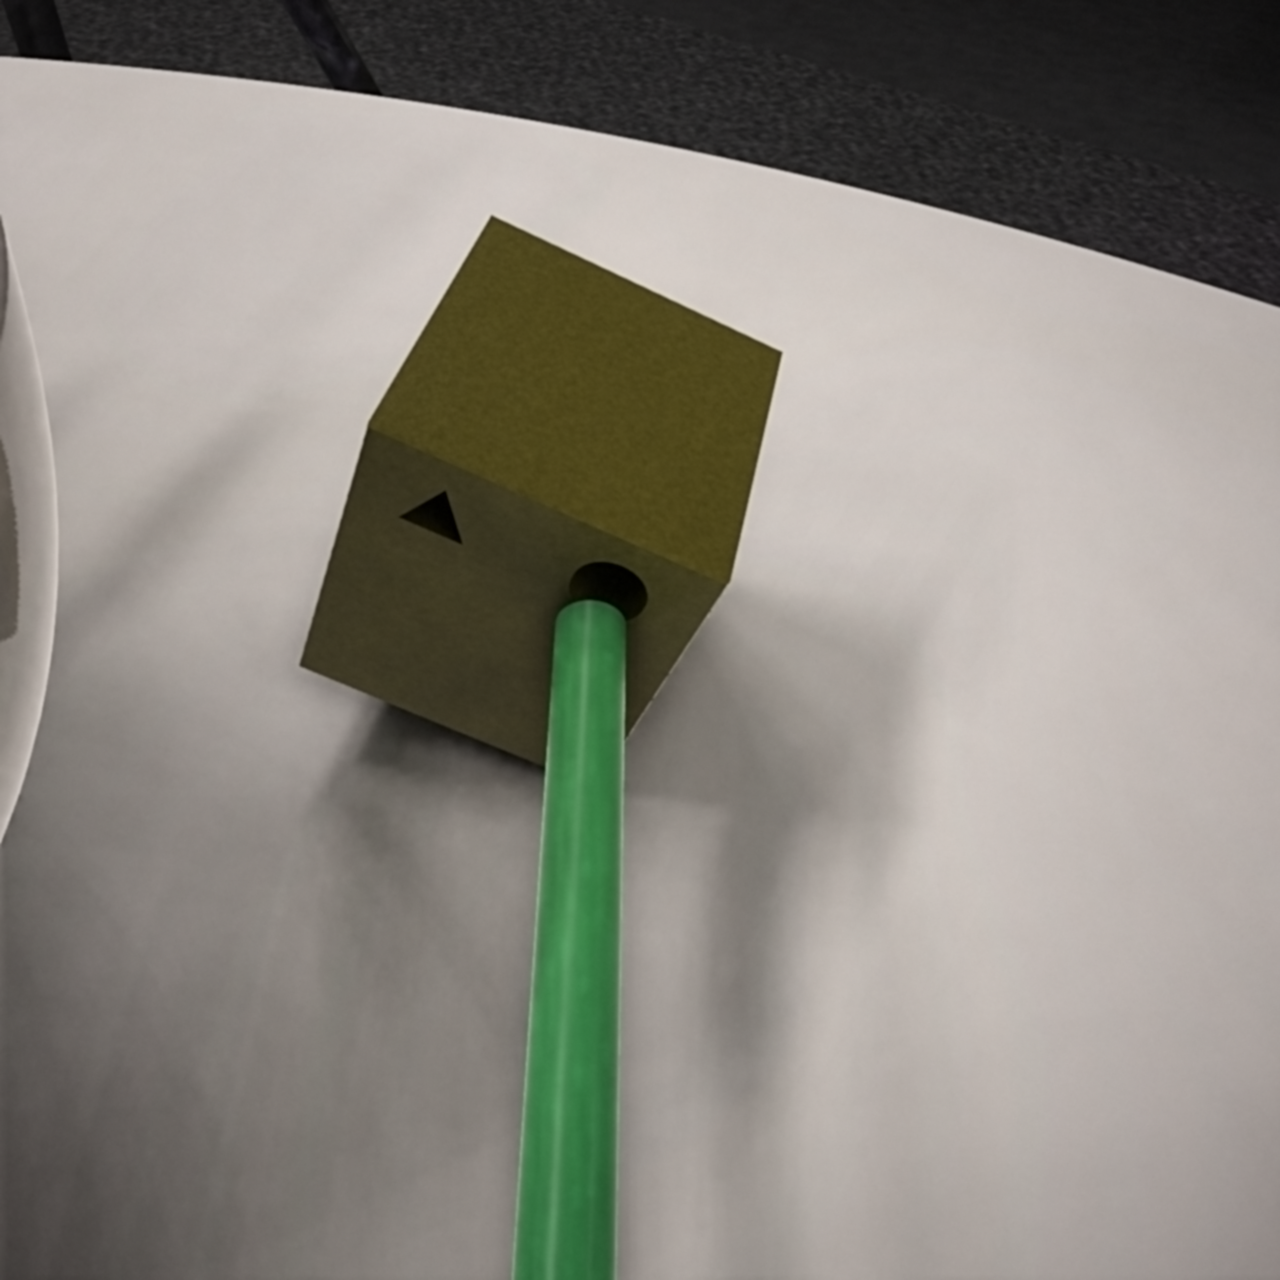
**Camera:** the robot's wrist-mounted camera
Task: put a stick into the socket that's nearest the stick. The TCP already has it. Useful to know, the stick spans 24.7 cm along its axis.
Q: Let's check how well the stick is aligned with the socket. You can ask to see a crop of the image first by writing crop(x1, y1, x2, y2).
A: crop(450, 440, 820, 810)
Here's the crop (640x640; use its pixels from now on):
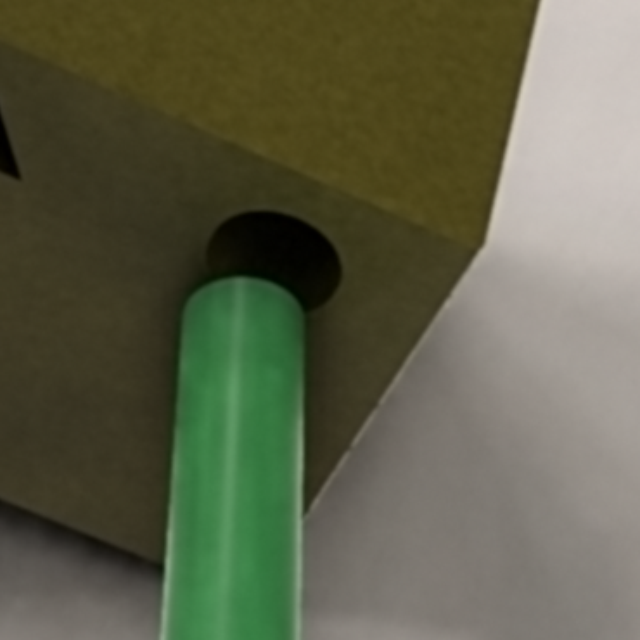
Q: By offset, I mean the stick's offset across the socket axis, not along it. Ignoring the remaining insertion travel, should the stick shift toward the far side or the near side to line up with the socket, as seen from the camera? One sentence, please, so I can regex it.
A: It should shift toward the near side.
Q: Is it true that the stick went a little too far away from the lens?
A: Yes
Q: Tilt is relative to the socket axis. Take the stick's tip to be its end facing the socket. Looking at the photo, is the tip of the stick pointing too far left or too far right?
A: It's pointing too far left.
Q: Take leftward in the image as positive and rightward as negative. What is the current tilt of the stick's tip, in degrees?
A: 11°
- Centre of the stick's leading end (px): (243, 319)
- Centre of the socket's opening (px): (273, 264)
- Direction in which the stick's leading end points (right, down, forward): [0.01, -0.74, 0.68]
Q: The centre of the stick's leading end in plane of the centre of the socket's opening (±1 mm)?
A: Yes
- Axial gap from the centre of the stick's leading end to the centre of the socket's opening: 1.0 mm
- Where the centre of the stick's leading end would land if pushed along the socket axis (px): (247, 309)
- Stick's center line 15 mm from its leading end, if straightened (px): (187, 490)
